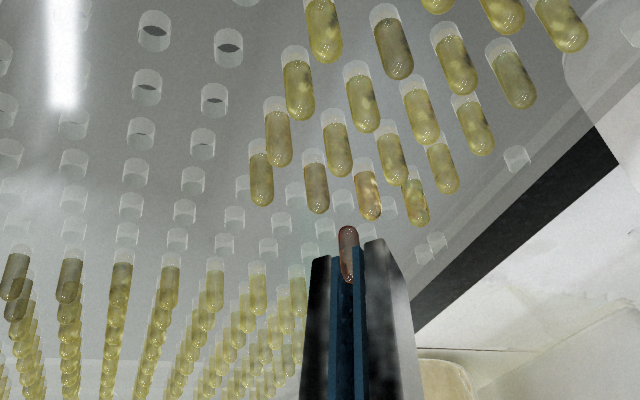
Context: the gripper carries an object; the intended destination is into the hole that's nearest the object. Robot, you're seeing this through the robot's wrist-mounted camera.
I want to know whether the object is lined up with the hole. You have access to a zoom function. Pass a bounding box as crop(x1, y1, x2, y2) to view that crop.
crop(290, 200, 410, 320)
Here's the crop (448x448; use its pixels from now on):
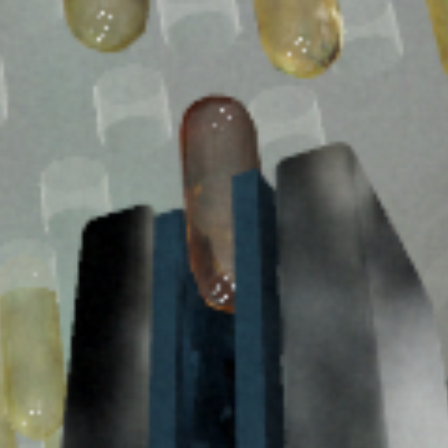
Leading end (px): (214, 103)
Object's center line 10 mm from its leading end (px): (224, 201)
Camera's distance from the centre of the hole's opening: 15.9 cm
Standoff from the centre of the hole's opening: 8 mm
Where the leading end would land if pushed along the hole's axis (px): (200, 23)

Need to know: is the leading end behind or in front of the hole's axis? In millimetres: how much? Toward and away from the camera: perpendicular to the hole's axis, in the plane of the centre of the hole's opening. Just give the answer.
In front, 2 mm

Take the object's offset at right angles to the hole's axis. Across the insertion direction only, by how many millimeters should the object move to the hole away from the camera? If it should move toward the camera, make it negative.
+2 mm

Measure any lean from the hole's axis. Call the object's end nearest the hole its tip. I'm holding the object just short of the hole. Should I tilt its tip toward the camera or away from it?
Toward the camera.

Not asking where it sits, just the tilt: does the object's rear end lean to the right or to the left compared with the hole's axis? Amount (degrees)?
Left, 3°

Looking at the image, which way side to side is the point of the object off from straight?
Right
